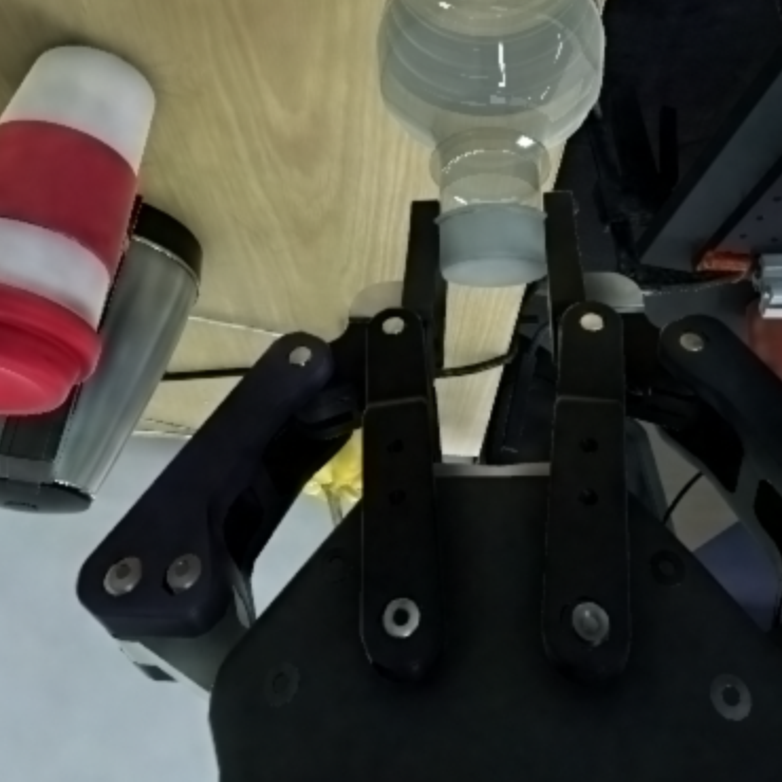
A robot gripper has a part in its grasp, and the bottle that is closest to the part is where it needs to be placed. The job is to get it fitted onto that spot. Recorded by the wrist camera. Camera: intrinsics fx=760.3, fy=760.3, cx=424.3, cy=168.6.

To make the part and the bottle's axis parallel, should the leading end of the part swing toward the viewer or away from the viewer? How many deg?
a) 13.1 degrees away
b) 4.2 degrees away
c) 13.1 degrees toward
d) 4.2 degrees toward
a
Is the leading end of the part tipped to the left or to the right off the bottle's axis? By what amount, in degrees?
Left, 2.0 degrees
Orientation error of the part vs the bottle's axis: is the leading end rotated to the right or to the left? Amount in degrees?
Left, 2.0 degrees
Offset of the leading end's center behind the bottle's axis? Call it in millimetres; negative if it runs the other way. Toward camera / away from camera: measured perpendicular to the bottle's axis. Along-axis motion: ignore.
3
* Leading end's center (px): (491,224)
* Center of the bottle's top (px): (489,180)
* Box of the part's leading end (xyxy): [431, 201, 552, 244]
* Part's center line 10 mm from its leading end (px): (493,264)
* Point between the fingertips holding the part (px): (493,226)
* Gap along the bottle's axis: 11 mm
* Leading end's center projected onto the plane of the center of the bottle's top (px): (491,188)
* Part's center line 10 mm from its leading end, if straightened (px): (491,260)
